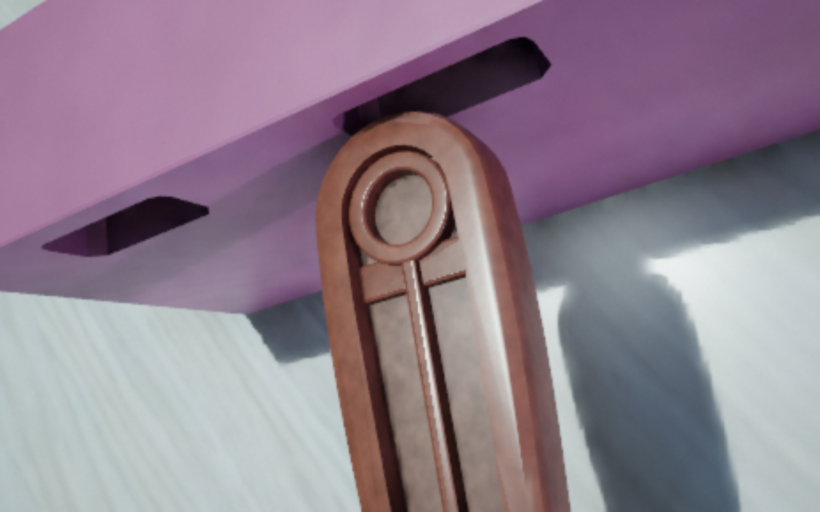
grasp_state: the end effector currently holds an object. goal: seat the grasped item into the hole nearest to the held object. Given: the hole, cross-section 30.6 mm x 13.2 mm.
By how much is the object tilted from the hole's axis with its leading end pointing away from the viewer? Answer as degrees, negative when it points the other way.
1
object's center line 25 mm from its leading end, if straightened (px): (428, 288)
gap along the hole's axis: 0.2 mm
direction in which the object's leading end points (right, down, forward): [-0.17, -0.94, 0.30]
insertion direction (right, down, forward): [-0.19, -0.94, 0.29]
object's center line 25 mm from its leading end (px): (424, 288)
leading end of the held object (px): (396, 124)

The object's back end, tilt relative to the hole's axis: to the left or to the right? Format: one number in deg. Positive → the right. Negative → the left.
-1
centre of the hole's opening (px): (440, 96)
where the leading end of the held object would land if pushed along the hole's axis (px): (395, 123)

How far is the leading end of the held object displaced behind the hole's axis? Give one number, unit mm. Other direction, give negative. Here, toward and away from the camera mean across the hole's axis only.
5.4

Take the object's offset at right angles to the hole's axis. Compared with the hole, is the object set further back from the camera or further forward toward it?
Further back
